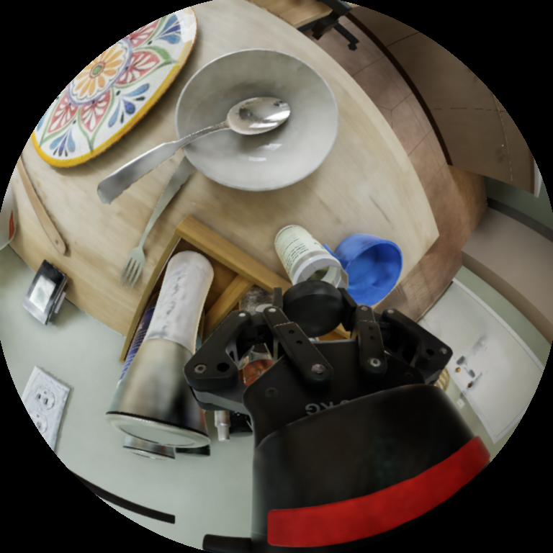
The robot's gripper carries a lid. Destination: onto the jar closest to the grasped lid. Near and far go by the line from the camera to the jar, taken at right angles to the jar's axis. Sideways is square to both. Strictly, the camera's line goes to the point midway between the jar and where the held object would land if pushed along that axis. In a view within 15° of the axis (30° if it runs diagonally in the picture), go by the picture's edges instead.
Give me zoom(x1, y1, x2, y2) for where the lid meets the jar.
zoom(220, 190, 380, 350)
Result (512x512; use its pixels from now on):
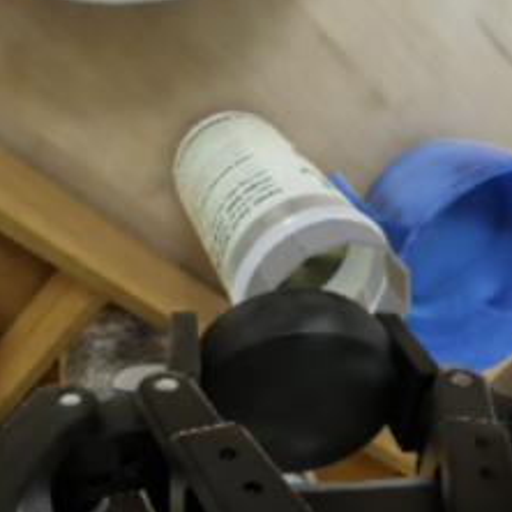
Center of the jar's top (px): [337, 315]
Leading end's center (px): [288, 367]
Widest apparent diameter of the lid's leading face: 198 px
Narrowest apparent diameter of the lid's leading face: 143 px
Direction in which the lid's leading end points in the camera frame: [-0.01, -0.58, 0.82]
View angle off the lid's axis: 44.5°
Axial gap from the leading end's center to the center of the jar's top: 5.4 mm
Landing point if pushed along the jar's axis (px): [281, 355]

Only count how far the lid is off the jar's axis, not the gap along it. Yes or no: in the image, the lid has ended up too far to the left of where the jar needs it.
Yes

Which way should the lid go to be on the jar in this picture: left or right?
right

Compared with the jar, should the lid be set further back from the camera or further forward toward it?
Further forward

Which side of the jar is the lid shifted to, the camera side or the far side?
The far side, 1.3 mm.

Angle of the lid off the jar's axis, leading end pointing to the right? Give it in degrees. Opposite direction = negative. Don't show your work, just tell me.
11.7

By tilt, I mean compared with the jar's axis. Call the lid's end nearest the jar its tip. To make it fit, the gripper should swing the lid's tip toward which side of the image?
Left
